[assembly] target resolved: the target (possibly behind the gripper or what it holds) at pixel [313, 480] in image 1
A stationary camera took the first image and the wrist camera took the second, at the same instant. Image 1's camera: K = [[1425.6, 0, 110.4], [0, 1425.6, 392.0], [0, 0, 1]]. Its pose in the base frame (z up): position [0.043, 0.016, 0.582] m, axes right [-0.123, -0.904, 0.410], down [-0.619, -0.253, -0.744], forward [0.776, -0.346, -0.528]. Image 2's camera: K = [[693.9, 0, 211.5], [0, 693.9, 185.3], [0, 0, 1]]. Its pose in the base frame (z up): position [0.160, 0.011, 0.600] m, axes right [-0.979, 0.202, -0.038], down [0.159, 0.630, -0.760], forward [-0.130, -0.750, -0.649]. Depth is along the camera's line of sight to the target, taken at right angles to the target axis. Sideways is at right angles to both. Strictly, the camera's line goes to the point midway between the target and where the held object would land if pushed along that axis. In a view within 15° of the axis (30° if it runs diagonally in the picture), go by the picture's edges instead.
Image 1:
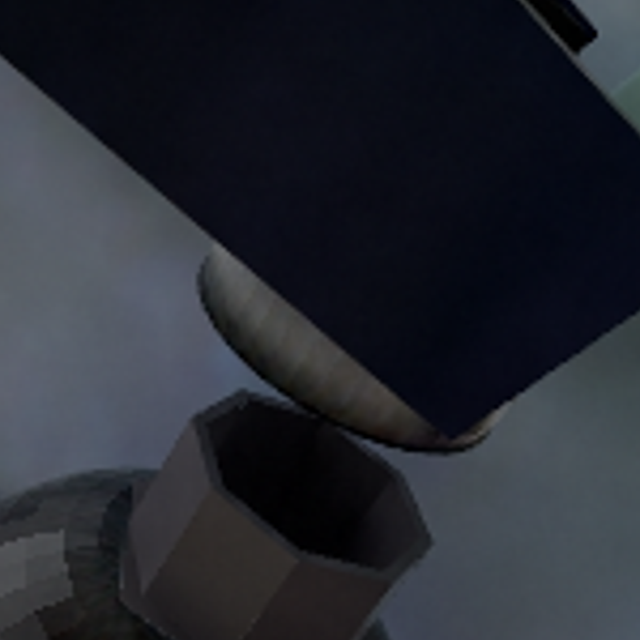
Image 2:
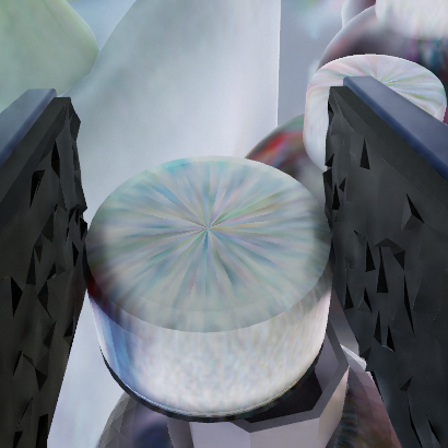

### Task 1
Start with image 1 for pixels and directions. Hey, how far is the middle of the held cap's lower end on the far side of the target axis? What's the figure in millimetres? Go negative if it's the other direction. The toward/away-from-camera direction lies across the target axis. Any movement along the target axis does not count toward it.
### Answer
6
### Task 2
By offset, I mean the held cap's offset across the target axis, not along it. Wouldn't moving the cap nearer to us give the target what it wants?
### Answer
Yes
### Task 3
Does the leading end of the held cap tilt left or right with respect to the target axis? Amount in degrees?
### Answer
1° right
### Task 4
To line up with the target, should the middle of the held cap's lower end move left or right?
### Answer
Right
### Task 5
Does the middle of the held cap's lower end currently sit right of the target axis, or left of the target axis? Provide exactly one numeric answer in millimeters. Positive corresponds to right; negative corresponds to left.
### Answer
-5
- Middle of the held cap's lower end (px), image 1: (347, 341)
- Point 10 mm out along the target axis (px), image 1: (365, 404)
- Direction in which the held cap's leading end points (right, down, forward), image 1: [-0.39, 0.75, 0.53]
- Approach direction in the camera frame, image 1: [-0.41, 0.74, 0.53]
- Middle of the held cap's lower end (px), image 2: (211, 319)
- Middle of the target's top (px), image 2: (261, 354)
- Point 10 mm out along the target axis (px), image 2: (262, 312)
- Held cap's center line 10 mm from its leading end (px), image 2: (208, 272)
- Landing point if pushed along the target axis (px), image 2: (214, 367)
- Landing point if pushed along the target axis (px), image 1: (290, 428)
